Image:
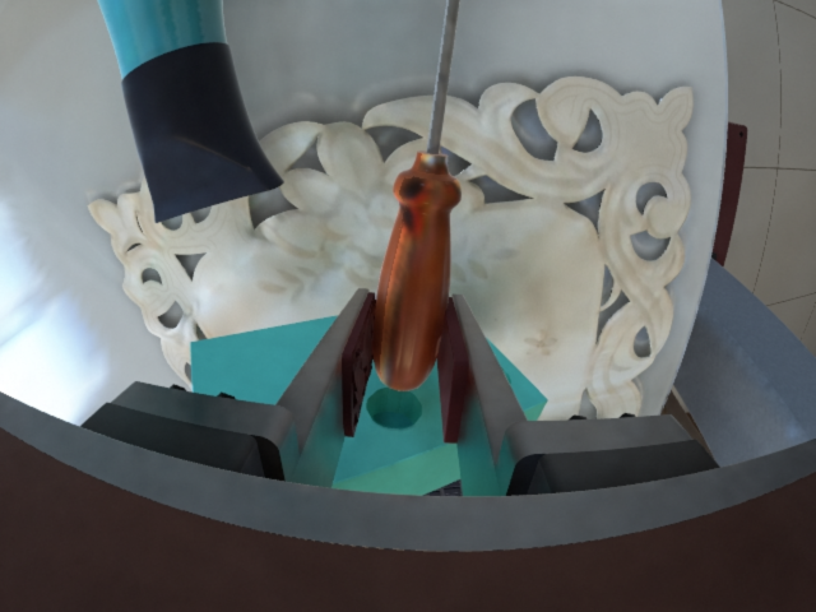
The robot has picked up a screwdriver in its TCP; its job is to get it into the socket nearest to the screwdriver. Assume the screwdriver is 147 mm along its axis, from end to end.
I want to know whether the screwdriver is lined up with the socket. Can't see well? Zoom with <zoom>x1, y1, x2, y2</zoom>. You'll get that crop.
<zoom>210, 180, 590, 560</zoom>
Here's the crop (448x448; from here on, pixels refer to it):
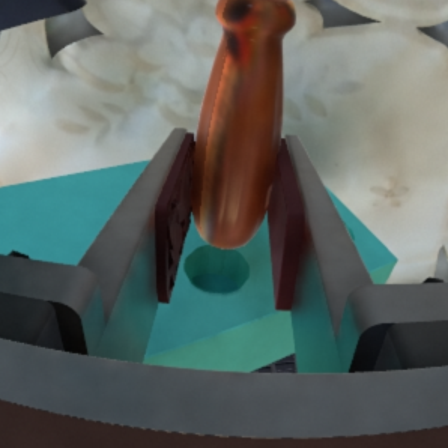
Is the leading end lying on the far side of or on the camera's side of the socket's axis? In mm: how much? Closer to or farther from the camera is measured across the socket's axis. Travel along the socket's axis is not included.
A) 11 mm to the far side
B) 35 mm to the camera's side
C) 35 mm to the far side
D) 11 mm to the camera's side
D
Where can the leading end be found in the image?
(224, 237)
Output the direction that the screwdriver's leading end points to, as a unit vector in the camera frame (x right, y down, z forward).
[-0.12, 0.86, 0.50]
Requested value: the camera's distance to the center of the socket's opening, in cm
14.6 cm
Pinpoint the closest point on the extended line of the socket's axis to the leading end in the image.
(226, 210)
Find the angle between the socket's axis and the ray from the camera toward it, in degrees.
41
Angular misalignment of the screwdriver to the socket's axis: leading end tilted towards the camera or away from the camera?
Towards
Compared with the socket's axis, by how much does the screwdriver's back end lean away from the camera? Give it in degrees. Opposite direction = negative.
3
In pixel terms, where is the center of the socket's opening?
(217, 268)
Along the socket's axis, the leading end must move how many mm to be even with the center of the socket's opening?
26 mm
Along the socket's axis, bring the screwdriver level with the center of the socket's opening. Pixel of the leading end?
(215, 294)
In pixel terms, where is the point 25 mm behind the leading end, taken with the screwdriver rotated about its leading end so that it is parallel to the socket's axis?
(236, 162)
